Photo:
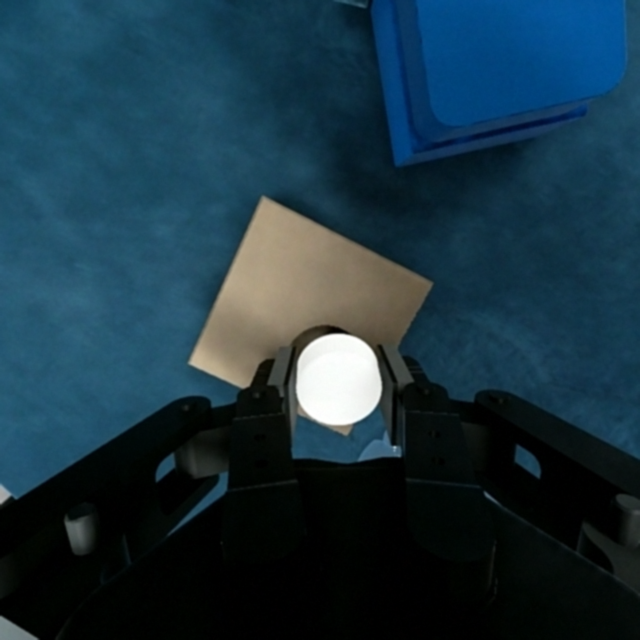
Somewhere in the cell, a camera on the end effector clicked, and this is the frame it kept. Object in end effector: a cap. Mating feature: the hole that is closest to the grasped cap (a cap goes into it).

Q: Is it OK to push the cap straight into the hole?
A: No. Tilt the cap's rear end 10° toward the camera, pivoting on its leading end. Shift the cap 5 mm left. Then guide it straight in.
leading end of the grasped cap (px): [337, 370]
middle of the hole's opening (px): [324, 364]
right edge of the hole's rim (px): [364, 361]
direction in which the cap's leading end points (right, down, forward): [0.00, -0.39, 0.92]
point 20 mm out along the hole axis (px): [325, 382]
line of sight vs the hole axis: 19°
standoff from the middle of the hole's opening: 9 mm
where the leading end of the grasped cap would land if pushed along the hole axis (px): [336, 362]
